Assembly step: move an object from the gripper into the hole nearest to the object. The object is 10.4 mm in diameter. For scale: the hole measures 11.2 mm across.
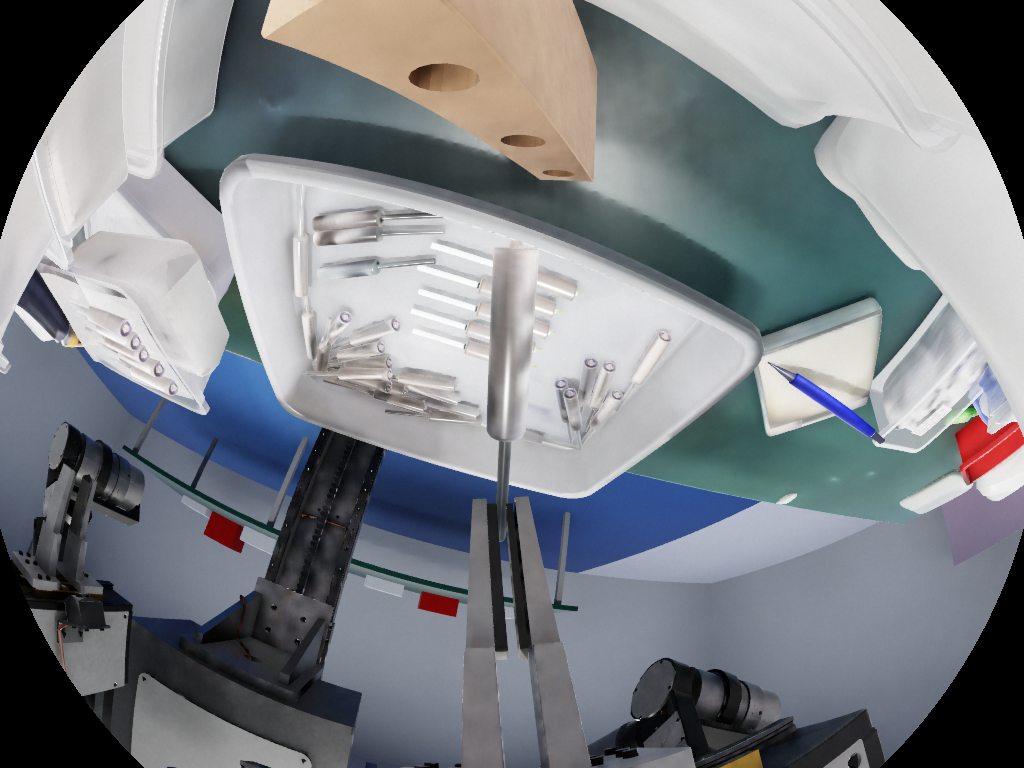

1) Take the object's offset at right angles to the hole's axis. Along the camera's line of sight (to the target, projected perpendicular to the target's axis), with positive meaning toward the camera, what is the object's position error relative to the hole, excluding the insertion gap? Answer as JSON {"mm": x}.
{"mm": 9}
